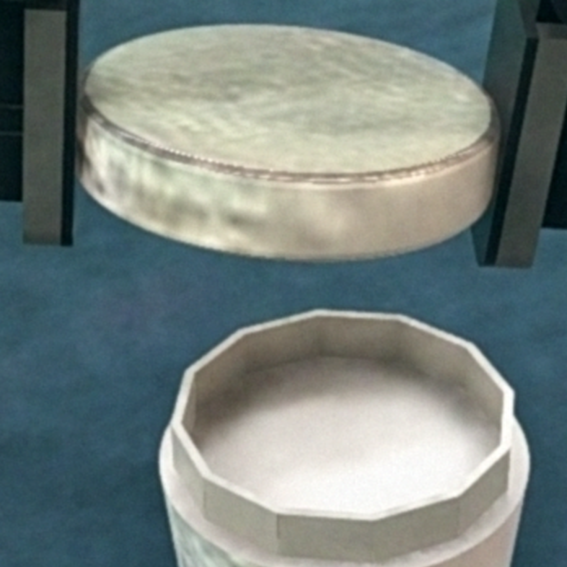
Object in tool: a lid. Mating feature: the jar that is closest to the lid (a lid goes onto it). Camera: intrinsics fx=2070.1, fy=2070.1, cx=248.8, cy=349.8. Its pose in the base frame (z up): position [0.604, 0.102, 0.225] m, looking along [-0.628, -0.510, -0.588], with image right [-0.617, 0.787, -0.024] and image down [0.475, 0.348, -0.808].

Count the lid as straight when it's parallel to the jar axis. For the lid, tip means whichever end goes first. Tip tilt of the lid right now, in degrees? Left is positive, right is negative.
+5°
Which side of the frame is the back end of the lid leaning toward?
Right
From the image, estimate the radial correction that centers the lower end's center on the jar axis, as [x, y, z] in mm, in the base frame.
[-4.2, 7.2, 0.0]
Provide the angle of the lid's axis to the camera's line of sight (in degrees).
67
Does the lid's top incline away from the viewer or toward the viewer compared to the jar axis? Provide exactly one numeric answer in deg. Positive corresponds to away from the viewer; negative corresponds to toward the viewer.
8
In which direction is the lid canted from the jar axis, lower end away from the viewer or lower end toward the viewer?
Toward
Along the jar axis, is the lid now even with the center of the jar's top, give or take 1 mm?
No
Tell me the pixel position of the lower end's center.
(282, 174)
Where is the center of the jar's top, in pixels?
(343, 408)
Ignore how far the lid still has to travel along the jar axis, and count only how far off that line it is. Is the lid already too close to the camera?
No
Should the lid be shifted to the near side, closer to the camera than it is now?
Yes
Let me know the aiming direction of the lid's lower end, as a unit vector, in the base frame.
[0.17, 0.01, -0.99]
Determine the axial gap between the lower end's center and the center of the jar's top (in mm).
39
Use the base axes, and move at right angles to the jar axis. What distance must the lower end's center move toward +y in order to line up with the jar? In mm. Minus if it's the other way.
7
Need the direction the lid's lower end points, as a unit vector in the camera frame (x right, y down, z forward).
[-0.07, 0.88, 0.47]
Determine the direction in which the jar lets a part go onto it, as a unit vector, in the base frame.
[0.00, 0.00, -1.00]
